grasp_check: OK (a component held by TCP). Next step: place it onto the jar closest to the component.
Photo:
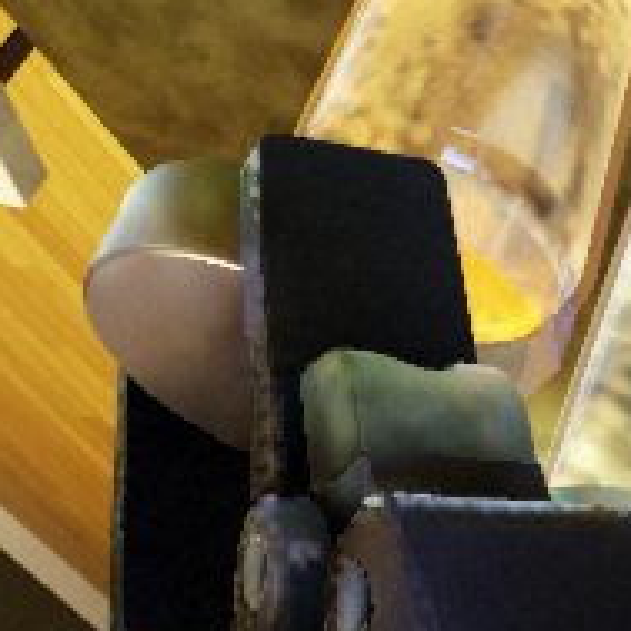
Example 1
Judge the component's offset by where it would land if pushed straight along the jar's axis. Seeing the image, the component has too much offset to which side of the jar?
The left
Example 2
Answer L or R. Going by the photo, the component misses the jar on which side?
L
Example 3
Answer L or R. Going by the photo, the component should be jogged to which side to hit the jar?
R
